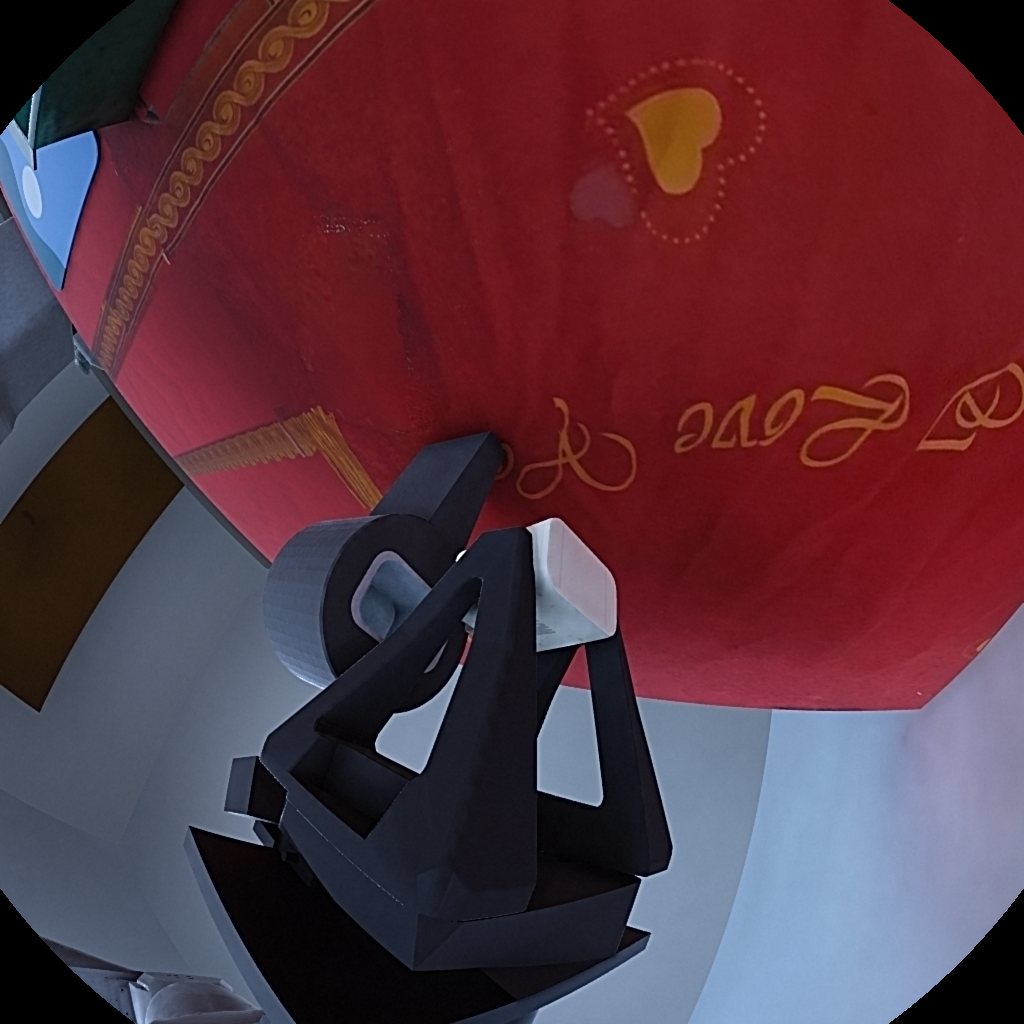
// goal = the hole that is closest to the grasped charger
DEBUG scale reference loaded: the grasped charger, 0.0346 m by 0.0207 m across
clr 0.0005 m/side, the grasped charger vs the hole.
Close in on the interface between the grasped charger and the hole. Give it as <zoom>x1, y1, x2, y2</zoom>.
<zoom>330, 450, 680, 800</zoom>
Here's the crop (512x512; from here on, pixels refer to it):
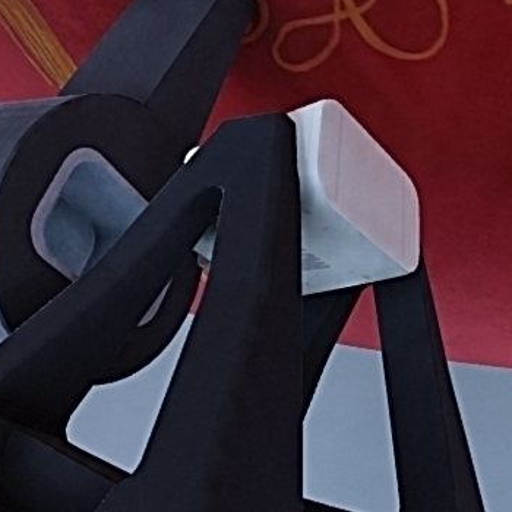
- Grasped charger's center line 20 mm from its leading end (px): (255, 222)
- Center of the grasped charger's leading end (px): (180, 241)

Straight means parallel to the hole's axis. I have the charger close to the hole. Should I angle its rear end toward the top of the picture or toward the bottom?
Bottom

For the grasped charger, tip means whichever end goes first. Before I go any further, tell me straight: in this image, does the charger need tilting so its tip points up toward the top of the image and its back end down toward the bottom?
Yes
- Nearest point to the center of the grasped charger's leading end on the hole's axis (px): (150, 246)
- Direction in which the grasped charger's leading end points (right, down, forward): [-0.79, 0.32, 0.52]

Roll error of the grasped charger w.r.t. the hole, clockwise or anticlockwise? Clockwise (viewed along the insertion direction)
Anticlockwise

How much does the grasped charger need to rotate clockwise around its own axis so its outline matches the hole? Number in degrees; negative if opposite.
5

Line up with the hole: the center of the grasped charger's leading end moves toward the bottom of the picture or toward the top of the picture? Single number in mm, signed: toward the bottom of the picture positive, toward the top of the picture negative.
1.8

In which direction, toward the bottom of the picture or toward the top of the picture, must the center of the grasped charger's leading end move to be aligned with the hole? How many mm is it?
1.8 mm down

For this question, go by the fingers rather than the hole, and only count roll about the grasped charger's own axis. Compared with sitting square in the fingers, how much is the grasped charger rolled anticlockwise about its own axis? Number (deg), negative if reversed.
-2
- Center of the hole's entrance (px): (113, 241)

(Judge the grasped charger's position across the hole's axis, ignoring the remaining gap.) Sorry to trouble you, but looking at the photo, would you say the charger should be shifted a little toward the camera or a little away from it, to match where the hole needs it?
toward

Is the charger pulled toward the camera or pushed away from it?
pushed
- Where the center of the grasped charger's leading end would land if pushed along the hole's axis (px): (144, 237)
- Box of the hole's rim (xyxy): [43, 161, 172, 315]
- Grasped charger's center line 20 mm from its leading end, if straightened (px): (259, 249)
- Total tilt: 15°
